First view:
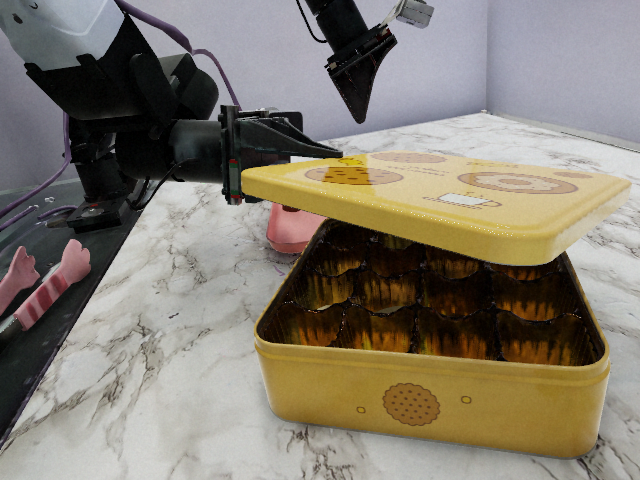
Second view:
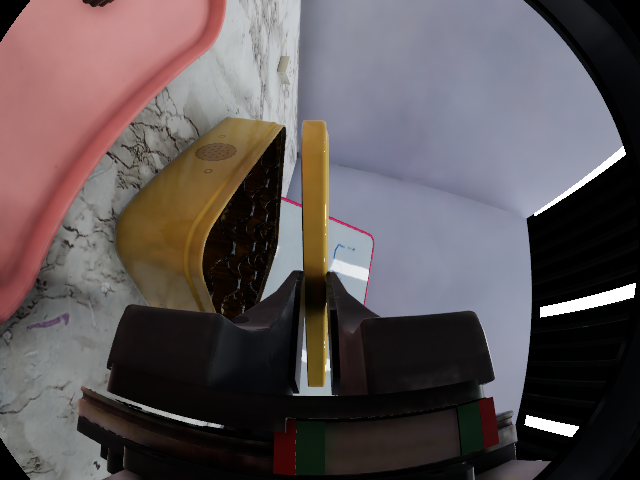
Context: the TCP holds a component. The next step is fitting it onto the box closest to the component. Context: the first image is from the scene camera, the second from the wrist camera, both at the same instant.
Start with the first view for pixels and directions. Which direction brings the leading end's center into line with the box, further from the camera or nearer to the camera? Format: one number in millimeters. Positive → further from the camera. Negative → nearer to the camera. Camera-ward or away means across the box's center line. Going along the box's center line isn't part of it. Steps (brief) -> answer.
The first view: leading end at [433, 193], box at [420, 264]
The second view: leading end at [310, 242], box at [258, 248]
Let g be the gap along the axis, d the offset away from the first view's camera, and s the offset to the right in the first view
s ≈ 9.8 mm
In the first view it looks 45.1 mm out along the axis: 0.87 g + 0.49 d - 0.01 s = 45.1
In the second view it looks 44.1 mm out along the axis: 0.98 g - 0.17 d + 0.13 s = 44.1
Solving: g = 45.6 mm, d = 11.2 mm
Final answer: -11.2
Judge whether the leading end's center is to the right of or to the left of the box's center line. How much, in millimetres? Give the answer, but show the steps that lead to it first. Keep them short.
Leading end at [433, 193], box at [420, 264]
Gap along the axis ≈ 45.8 mm
Pushed straight on, it lands at [435, 256]
Its miss has a component of 14.9 px to the right
Scale that way ≈ 1.52 px/mm
Offset = 14.9 / 1.52 = 9.8 mm
Final answer: right, 9.8 mm
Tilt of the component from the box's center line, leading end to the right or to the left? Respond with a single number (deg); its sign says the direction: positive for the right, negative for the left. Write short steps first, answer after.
Leading end at [433, 193]
10 mm back along its center line: [435, 178]
If it were straight, that would be at [433, 179]
The difference has a component of 2.2 px to the right
At about 1.64 px/mm, that's 2.2 / 1.64 = 1.3 mm
Its rear end leans asin(1.3 / 10) = 7° that way, so its leading end points to the left
Final answer: -7
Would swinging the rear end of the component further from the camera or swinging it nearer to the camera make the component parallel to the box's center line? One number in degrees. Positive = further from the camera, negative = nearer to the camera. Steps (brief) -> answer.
Leading end at [433, 193]
10 mm back along its center line: [435, 178]
If it were straight, that would be at [433, 179]
The difference has a component of 0.7 px further from the camera
At about 0.51 px/mm, that's 0.7 / 0.51 = 1.4 mm
Its rear end leans asin(1.4 / 10) = 8° that way, so its leading end points nearer to the camera
Final answer: -8
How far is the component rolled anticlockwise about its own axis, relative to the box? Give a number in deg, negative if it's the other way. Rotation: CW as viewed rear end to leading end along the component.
-27
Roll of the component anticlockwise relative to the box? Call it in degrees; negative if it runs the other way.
-27
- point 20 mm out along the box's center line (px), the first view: [419, 237]
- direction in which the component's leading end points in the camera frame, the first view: [-0.02, 0.95, 0.32]
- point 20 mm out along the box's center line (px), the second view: [279, 252]
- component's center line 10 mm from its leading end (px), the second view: [321, 242]
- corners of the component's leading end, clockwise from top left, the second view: [300, 113], [313, 144], [314, 288], [307, 398]
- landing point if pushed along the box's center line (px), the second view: [260, 232]
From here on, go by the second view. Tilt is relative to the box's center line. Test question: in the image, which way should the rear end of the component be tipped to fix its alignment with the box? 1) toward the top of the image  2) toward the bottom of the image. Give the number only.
2
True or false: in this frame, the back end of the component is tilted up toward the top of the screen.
True
